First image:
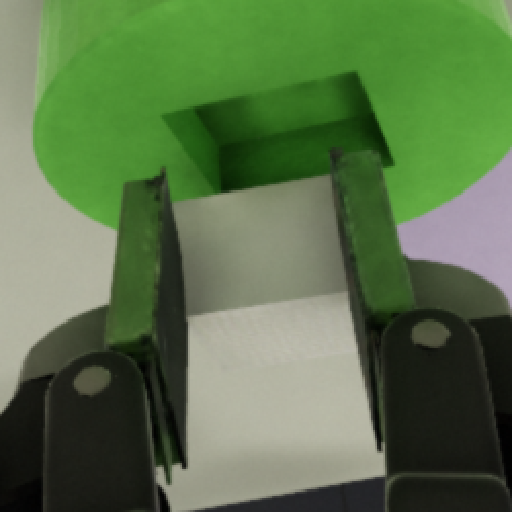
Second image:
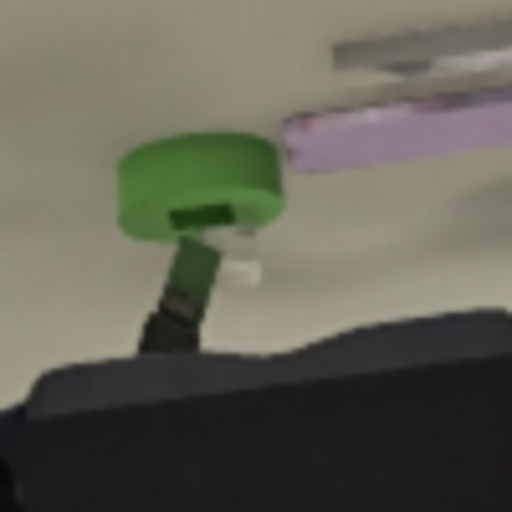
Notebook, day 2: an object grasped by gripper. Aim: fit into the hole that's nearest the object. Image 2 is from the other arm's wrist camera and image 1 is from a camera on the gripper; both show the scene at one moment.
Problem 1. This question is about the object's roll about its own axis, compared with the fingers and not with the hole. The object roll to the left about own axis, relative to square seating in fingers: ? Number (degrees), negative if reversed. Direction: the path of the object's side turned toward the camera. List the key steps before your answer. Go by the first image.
Across its leading end, its midline runs from (191, 235) to (350, 207)
Square in the fingers, that would run from (189, 231) to (350, 212)
So it's rolled about 7° to the left
So: +7

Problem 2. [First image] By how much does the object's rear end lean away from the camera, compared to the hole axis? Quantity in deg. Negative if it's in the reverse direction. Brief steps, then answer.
Leading end at (270, 221)
20 mm back along its center line: (282, 332)
If it were straight, that would be at (282, 331)
The difference has a component of 1.1 px further from the camera
At about 2.31 px/mm, that's 1.1 / 2.31 = 0.5 mm
Its rear end leans asin(0.5 / 20) = 1° that way, so its leading end points nearer to the camera
So: +1

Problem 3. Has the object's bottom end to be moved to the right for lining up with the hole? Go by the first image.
Yes

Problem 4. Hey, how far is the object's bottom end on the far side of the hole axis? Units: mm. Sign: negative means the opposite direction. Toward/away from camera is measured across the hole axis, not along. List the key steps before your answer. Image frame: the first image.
The first image: leading end at (270, 221), hole at (283, 141)
The second image: leading end at (228, 234), hole at (201, 216)
Let g be the gap along the axis, d the offset away from the first image's camera, and s the offset to the right in the first image
s ≈ -4.3 mm
In the first image it looks 14.0 mm out along the axis: 0.86 g + 0.52 d + 0.01 s = 14.0
In the second image it looks 13.1 mm across the axis (right is positive): 0.99 d + 0.14 s = 13.1
Solving: g = 8.0 mm, d = 13.8 mm
So: +13.8

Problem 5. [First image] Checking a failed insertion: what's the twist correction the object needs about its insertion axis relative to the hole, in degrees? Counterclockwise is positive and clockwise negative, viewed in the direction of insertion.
3°

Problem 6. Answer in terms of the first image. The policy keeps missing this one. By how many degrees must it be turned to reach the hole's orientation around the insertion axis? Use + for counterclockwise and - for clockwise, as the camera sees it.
3°
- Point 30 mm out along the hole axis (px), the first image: (306, 307)
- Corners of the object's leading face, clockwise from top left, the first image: (172, 202), (339, 172), (359, 239), (208, 264)
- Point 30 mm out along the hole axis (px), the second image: (207, 283)
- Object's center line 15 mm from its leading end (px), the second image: (231, 268)
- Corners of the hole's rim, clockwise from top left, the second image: (167, 209), (231, 202), (234, 223), (173, 231)
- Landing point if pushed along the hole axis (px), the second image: (226, 217)
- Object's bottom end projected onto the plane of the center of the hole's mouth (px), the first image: (265, 182)

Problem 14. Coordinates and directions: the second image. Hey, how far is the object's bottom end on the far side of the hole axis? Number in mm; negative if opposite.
+6.2

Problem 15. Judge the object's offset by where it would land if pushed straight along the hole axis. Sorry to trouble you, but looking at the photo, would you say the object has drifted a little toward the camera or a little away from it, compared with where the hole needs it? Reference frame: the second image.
away
